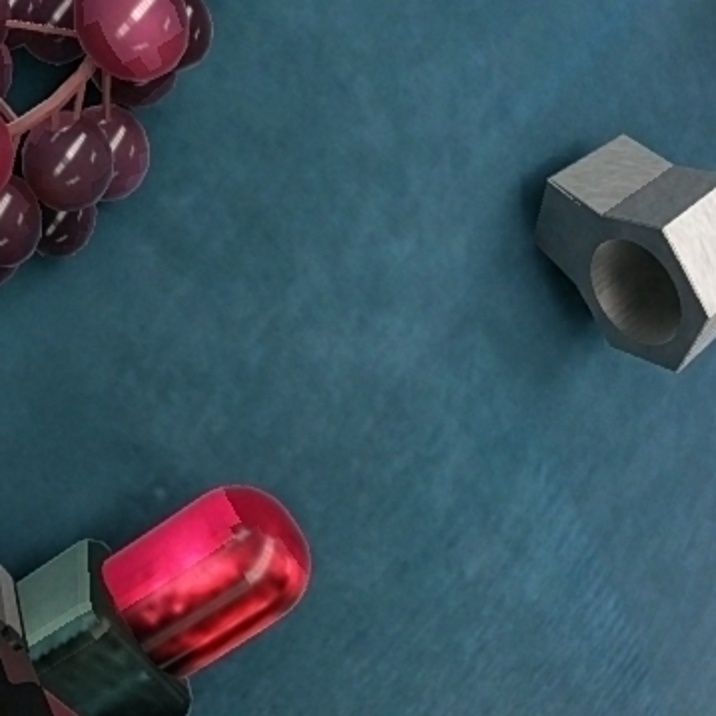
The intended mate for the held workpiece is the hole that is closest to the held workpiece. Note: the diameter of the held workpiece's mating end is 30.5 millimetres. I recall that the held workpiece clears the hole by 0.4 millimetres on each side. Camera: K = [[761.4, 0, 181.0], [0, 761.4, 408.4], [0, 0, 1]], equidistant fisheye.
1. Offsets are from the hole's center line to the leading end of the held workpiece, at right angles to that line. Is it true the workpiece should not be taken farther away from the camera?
No
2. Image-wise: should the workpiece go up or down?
Down
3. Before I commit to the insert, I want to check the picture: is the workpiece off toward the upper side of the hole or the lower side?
It's off toward the upper side in the picture.
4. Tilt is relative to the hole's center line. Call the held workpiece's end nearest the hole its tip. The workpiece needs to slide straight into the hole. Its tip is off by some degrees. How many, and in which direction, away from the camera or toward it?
12 degrees, toward the camera.
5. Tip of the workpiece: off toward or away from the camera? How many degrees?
Toward, 12°
